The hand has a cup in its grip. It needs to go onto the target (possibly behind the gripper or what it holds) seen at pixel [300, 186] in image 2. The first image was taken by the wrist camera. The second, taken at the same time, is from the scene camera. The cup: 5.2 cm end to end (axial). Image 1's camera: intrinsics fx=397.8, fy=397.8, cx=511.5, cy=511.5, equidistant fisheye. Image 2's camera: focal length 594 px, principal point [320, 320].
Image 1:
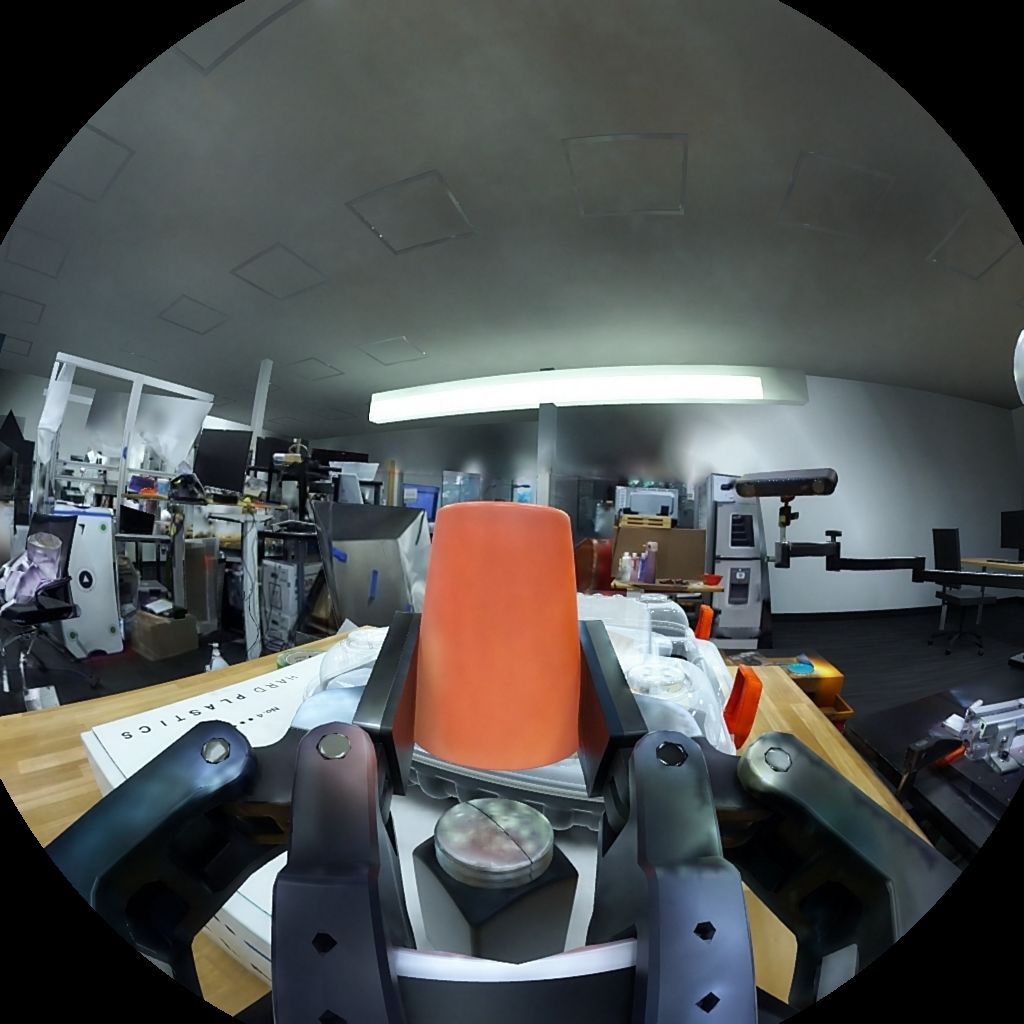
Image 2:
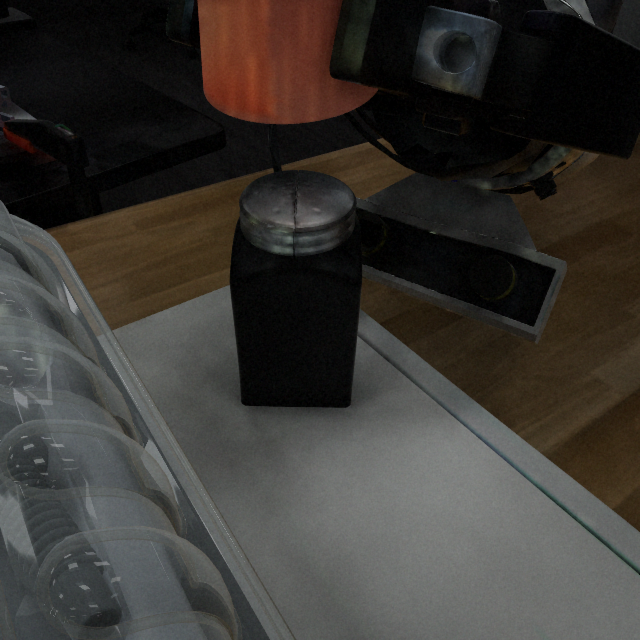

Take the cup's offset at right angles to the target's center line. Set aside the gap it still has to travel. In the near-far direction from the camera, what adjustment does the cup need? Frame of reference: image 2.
Move it farther from the camera.

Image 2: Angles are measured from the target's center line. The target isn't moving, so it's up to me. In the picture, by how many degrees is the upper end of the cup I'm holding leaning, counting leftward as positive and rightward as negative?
3.8°

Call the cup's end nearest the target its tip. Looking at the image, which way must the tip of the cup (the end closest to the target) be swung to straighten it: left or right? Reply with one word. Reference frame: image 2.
left

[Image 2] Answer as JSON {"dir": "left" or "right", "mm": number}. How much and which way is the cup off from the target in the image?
{"dir": "left", "mm": 2.3}

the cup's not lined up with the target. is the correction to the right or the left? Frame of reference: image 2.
to the right

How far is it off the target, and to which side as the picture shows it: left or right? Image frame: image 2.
2.3 mm to the left

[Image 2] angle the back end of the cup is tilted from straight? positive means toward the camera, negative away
+5.1°
